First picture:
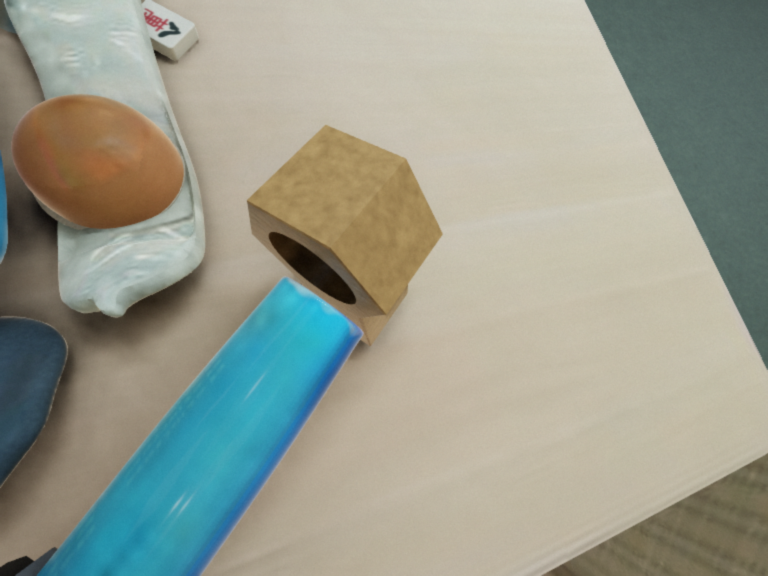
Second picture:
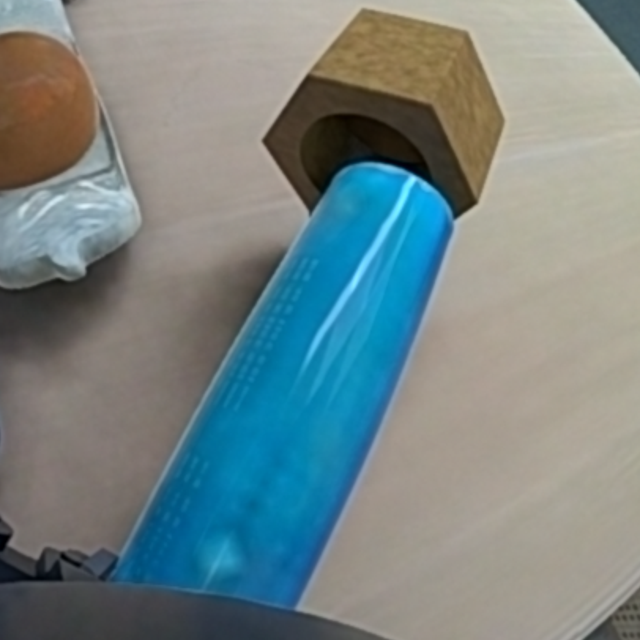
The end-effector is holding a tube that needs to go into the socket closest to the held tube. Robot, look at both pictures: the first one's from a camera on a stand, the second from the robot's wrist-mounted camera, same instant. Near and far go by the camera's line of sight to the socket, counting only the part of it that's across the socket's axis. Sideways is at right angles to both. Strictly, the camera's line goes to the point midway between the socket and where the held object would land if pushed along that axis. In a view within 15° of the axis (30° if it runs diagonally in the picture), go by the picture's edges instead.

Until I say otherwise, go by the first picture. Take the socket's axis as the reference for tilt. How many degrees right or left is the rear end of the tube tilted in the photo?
2° right.
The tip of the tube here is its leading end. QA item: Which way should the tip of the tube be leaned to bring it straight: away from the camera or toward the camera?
The tip should be leaned 6° away from the camera.
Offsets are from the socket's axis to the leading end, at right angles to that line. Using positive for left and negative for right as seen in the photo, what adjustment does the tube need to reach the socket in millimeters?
+13.7 mm
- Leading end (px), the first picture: (325, 304)
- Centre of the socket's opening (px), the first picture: (312, 271)
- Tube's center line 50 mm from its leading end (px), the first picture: (250, 403)
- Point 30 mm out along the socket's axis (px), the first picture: (268, 323)
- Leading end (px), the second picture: (393, 207)
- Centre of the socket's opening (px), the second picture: (364, 171)
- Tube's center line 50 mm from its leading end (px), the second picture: (330, 336)
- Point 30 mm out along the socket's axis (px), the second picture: (329, 233)
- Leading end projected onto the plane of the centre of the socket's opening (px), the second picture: (402, 188)
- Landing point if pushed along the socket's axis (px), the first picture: (337, 288)
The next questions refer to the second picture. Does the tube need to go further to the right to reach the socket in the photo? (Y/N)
N
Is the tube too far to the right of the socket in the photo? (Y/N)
Y
